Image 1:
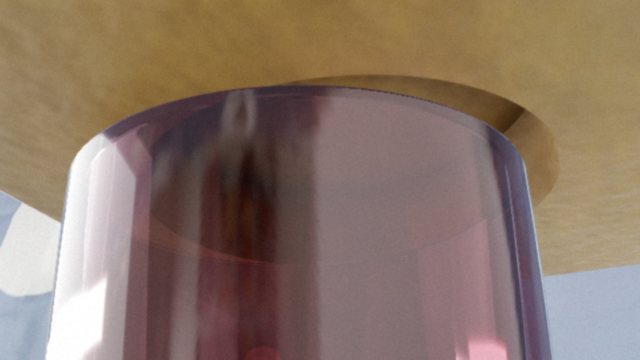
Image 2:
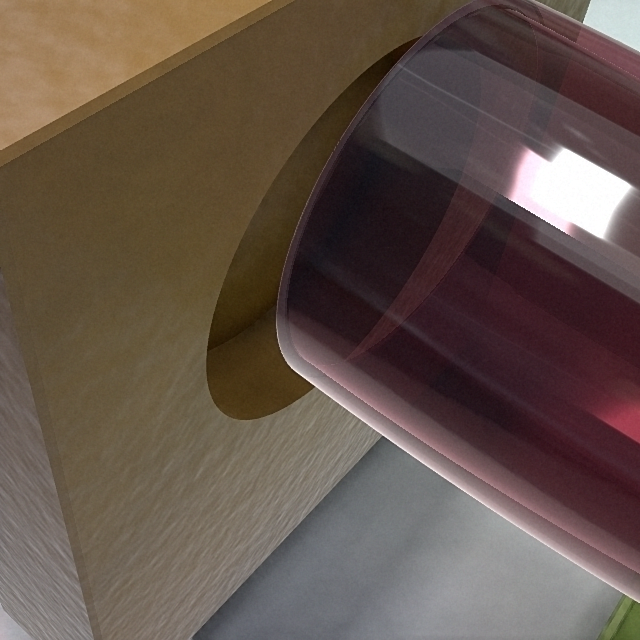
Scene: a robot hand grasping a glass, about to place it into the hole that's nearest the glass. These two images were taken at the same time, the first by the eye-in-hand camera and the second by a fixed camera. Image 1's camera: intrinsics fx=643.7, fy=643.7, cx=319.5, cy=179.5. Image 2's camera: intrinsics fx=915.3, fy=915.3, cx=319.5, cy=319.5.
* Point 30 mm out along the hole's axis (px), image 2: (496, 328)
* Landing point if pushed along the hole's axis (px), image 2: (397, 186)
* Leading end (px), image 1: (299, 203)
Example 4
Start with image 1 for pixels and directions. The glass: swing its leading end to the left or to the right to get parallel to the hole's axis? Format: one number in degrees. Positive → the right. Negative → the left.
-1
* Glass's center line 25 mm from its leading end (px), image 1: (301, 348)
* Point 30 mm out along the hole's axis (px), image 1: (357, 356)
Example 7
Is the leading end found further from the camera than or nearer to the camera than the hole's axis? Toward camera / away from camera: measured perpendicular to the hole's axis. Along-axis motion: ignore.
Nearer
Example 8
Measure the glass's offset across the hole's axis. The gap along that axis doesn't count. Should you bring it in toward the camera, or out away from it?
Out away from it
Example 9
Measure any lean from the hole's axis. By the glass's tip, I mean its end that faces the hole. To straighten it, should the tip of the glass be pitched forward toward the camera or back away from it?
The tip should be pitched back away from the camera.
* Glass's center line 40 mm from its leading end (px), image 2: (615, 318)
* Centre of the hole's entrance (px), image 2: (356, 240)
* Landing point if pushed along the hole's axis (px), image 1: (299, 177)
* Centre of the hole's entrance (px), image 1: (348, 197)
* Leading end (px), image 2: (420, 199)
